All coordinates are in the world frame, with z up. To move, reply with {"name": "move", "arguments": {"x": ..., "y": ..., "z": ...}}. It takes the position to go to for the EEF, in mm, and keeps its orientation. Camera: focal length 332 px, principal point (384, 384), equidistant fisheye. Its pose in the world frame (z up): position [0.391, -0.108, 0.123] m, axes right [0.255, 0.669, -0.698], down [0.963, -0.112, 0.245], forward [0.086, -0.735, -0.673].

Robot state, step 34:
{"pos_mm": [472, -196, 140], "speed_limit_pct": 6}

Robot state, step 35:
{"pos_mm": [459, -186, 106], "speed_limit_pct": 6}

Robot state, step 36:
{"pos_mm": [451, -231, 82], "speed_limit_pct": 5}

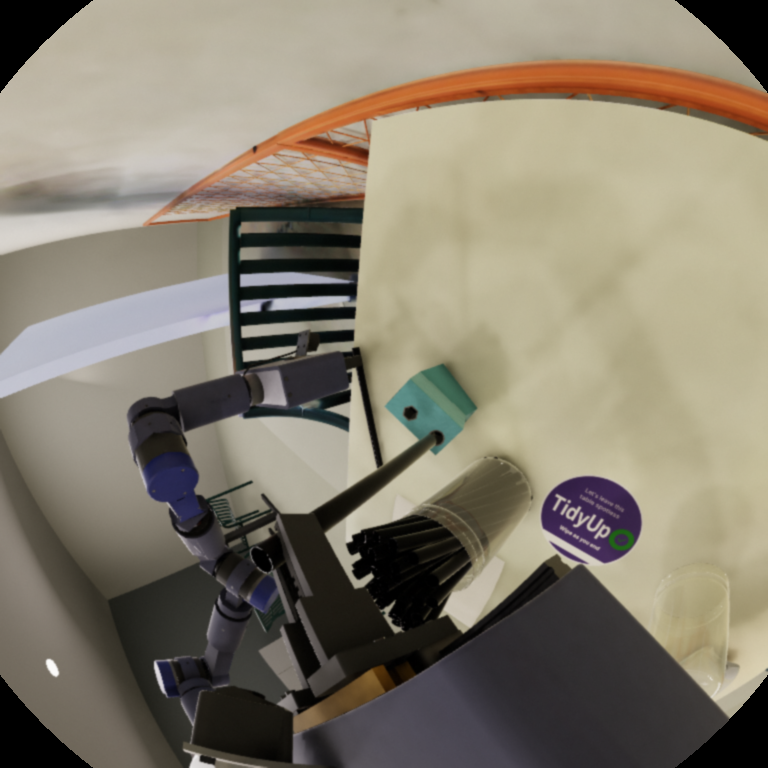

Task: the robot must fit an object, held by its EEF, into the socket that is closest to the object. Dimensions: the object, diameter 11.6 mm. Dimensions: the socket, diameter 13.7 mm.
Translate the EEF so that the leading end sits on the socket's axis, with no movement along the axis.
{"name": "move", "arguments": {"x": 459, "y": -232, "z": 82}}
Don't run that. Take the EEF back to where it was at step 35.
{"name": "move", "arguments": {"x": 459, "y": -186, "z": 106}}
